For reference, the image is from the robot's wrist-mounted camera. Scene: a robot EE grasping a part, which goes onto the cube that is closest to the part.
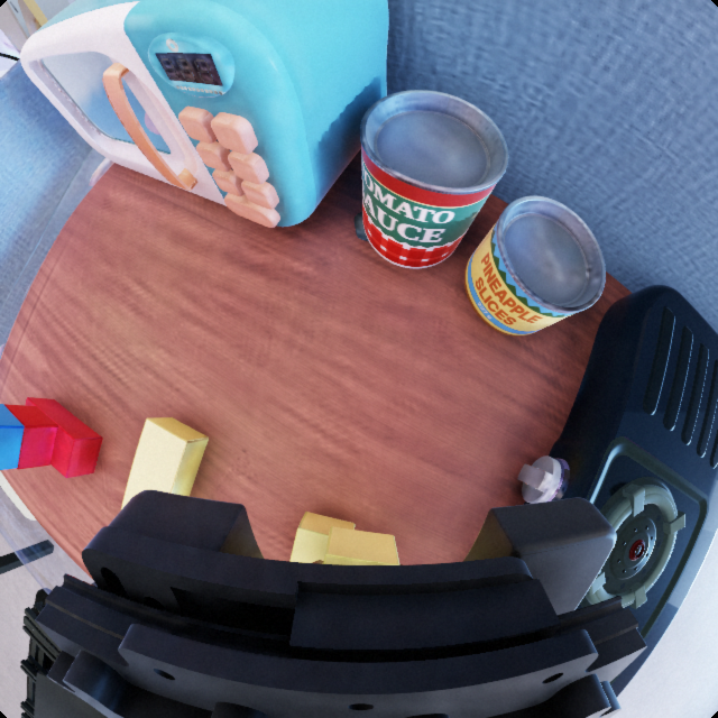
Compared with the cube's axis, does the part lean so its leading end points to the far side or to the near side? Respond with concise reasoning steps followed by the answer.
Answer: Leading end at (357, 555)
10 mm back along its center line: (357, 566)
If it were straight, that would be at (357, 564)
The difference has a component of 1.5 px to the far side
At about 1.88 px/mm, that's 1.5 / 1.88 = 0.8 mm
Its tail end leans asin(0.8 / 10) = 5° that way, so its leading end points to the near side
Final answer: near side

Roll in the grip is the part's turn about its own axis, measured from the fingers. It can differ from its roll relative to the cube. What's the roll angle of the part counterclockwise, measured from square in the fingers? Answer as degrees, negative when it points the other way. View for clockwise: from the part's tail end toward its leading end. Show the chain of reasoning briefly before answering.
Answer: Across its leading end, its midline runs from (325, 550) to (388, 559)
Square in the fingers, that would run from (325, 554) to (389, 556)
So it's rolled about 8° clockwise
Final answer: -8

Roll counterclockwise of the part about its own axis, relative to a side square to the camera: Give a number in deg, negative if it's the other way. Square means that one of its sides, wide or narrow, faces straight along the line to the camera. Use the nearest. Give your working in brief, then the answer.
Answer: Across its leading end, its midline runs from (325, 550) to (388, 559)
Square to the camera, that would run from (325, 555) to (389, 555)
So it's rolled about 9° clockwise
Final answer: -9

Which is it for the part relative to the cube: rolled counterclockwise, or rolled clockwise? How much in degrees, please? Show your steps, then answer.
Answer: Across its leading end, its midline runs from (325, 550) to (388, 559)
Matched to the cube, that would run from (325, 549) to (388, 561)
So it's rolled about 4° counterclockwise
Final answer: 4° counterclockwise

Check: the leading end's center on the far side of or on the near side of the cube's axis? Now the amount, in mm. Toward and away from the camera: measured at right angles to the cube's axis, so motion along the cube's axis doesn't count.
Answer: 7.3 mm to the near side

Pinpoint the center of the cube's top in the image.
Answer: (319, 560)

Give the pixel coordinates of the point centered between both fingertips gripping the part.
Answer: (353, 568)

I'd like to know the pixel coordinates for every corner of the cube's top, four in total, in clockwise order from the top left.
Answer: (297, 527), (355, 541), (341, 590), (285, 576)

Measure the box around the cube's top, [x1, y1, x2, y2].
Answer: [285, 527, 355, 590]

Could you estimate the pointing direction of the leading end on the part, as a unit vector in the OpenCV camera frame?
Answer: [0.00, 0.06, 1.00]

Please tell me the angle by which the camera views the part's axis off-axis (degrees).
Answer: 29

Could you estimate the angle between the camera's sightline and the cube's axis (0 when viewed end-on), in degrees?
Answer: 26

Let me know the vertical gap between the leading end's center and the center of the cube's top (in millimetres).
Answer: 5.3

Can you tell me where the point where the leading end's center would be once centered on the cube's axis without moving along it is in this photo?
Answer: (318, 564)

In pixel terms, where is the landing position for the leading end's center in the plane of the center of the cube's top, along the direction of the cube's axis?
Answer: (357, 551)
